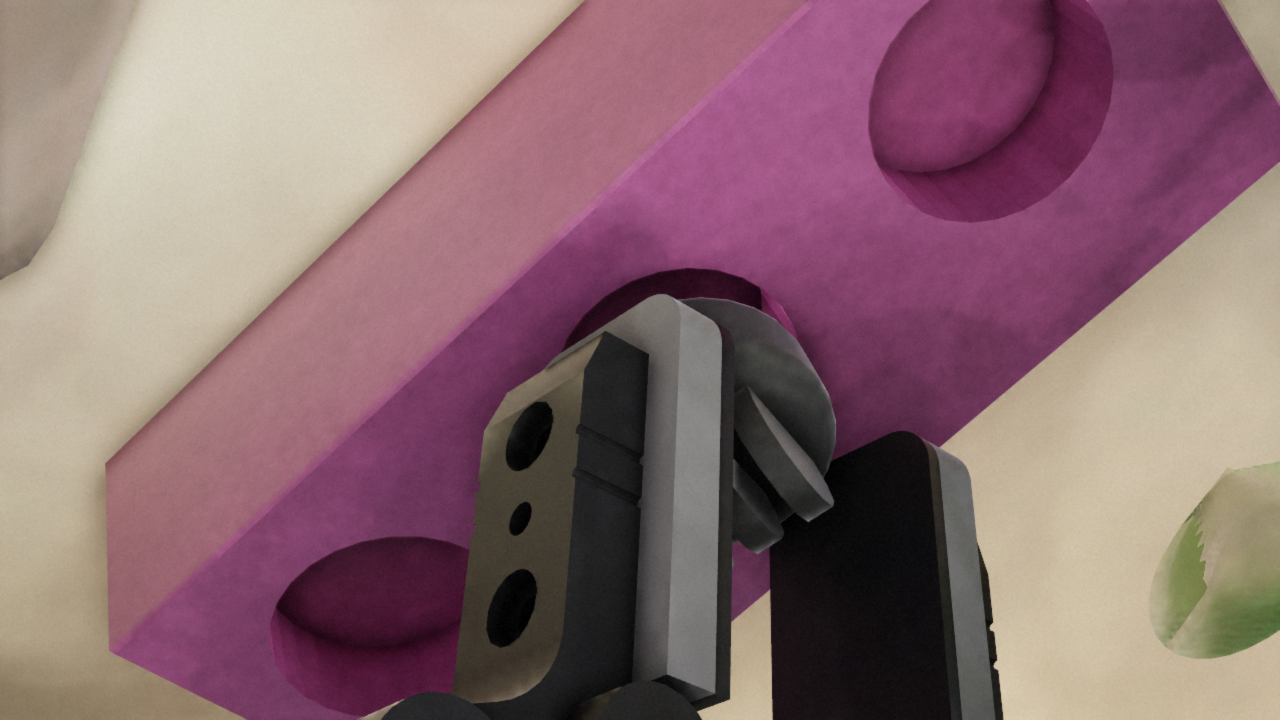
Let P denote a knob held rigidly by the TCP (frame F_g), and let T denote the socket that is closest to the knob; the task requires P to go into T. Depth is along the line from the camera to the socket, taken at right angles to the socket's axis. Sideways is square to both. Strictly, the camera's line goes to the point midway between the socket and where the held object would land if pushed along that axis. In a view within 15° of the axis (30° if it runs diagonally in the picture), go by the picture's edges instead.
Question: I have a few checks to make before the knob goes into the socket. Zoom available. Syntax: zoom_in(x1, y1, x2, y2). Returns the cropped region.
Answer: zoom_in(480, 30, 940, 490)
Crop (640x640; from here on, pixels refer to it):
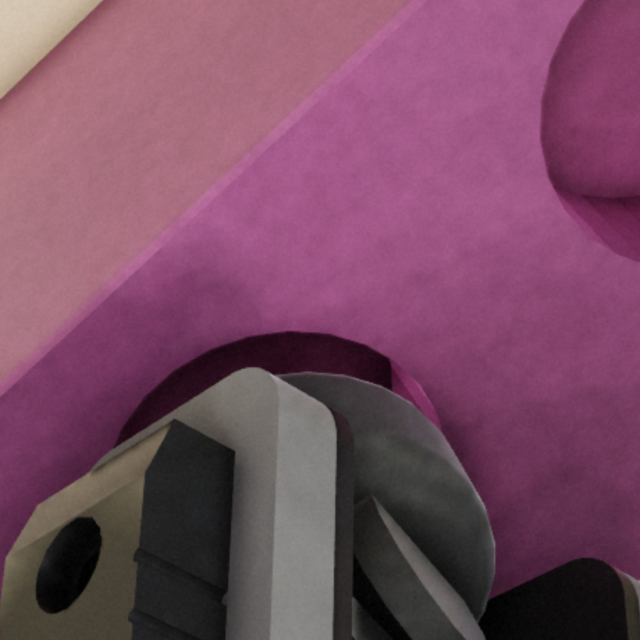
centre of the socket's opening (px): (279,486)
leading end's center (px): (293,515)
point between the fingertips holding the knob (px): (380,613)
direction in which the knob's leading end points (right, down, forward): [-0.25, -0.58, 0.78]
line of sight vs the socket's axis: 39.6 degrees
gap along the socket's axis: 6 mm
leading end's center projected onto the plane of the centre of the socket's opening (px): (267,469)

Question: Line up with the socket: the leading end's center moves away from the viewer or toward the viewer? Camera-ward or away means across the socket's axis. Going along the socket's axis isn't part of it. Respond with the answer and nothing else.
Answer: away

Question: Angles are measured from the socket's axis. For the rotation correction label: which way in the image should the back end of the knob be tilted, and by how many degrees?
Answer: Right, 3.3°

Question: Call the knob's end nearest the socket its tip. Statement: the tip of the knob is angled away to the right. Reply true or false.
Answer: true
